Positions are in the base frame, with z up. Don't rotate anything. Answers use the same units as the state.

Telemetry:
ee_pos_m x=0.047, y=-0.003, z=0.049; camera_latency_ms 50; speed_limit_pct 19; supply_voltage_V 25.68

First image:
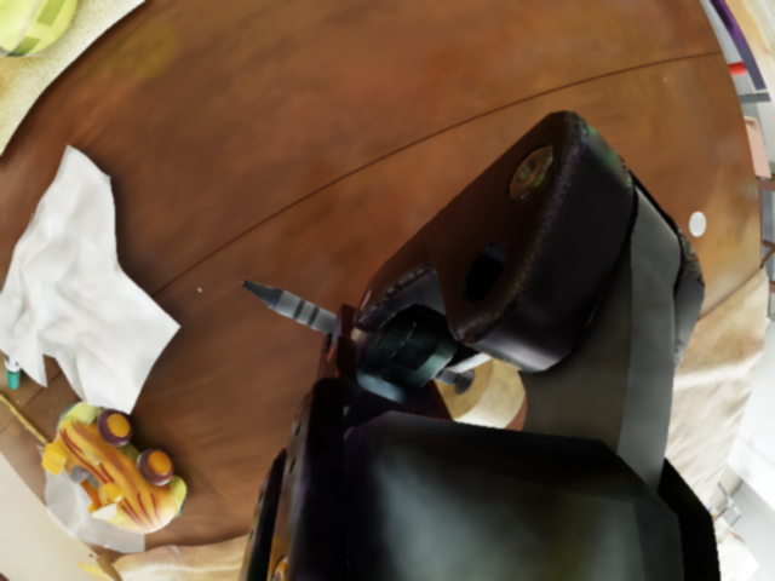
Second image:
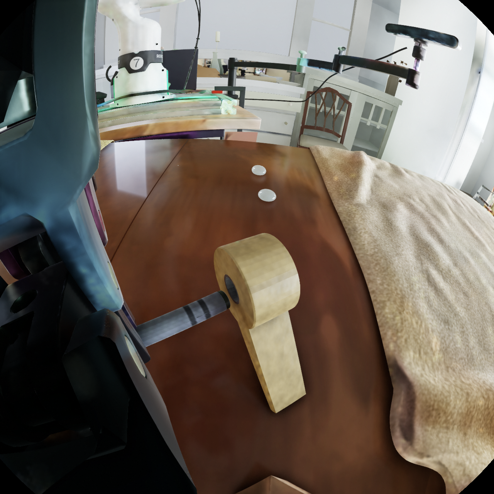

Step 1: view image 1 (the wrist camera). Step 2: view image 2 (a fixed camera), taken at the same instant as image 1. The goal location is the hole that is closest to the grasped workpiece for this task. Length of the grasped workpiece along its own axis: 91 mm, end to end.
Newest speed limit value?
19%
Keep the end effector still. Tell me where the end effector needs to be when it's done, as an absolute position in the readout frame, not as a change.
x=0.047, y=-0.003, z=0.049
